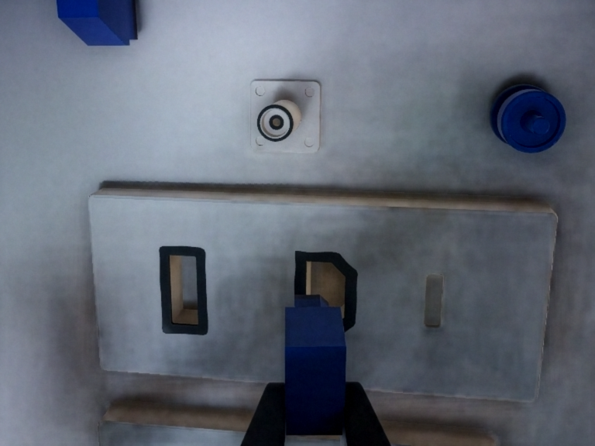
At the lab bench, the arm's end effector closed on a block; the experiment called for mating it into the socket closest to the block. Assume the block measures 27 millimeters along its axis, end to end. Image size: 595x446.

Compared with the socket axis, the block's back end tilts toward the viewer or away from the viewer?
away
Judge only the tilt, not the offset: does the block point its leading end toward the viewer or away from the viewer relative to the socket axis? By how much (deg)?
toward, 4°
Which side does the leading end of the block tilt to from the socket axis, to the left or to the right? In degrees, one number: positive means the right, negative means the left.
-9
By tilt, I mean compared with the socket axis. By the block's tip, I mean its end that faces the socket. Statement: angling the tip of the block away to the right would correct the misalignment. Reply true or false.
true
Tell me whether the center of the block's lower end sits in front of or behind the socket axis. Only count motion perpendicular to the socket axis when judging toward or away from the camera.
behind
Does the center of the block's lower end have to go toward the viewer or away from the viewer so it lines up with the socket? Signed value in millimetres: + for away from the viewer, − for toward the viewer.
-3.1
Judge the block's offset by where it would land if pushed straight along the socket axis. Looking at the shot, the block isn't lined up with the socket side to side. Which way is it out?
Left
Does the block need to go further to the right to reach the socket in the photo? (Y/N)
Y
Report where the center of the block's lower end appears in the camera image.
(311, 326)
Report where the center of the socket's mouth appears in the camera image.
(325, 296)
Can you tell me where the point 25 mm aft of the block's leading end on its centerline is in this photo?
(314, 387)
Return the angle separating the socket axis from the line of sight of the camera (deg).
22°
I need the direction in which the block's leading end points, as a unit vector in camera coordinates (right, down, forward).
[-0.01, -0.35, 0.94]
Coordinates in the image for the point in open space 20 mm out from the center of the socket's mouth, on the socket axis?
(316, 328)
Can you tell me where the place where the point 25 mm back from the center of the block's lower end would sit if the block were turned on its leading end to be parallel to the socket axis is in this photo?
(297, 376)
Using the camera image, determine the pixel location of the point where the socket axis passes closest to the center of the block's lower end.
(320, 316)
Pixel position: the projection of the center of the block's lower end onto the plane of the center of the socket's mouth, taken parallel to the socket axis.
(316, 306)
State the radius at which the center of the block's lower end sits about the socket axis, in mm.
3.4 mm
